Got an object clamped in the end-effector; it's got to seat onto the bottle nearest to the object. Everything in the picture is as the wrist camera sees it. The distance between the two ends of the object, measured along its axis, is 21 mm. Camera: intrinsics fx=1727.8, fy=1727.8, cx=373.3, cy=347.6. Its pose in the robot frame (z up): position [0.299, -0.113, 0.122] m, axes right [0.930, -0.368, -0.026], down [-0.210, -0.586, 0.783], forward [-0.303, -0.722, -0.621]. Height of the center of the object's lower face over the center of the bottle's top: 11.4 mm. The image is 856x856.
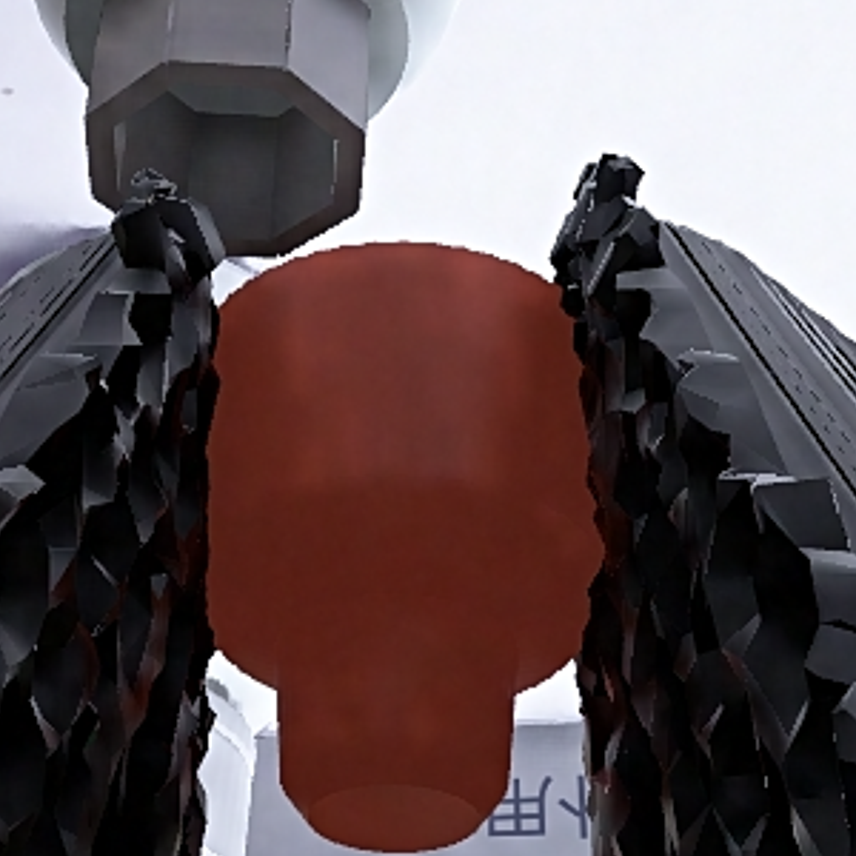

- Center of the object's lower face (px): (400, 376)
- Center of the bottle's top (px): (224, 166)
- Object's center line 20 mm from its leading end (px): (394, 794)
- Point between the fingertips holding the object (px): (402, 322)
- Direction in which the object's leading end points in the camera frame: [0.02, -0.79, 0.61]
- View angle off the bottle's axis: 46°
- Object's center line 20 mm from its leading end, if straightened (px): (392, 790)
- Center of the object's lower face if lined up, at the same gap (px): (204, 349)
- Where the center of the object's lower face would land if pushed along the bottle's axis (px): (404, 193)
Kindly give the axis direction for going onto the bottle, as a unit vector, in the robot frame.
[0.00, 0.00, -1.00]
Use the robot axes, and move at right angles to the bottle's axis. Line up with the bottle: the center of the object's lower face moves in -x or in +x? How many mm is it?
-x, 7.6 mm
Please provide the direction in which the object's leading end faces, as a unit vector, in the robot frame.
[0.00, 0.02, -1.00]
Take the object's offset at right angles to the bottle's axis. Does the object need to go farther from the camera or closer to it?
Closer to the camera, by 1.0 mm.
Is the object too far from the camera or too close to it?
Too far from the camera, by 1.0 mm.
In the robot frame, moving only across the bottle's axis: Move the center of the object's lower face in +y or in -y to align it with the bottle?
+y
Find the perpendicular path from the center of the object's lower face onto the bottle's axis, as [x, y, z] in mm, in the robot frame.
[-7.6, 4.8, 0.0]
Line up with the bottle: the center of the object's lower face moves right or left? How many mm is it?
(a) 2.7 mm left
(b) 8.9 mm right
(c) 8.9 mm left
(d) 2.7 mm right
c
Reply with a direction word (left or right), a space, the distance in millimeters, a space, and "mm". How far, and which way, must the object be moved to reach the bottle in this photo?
left 8.9 mm
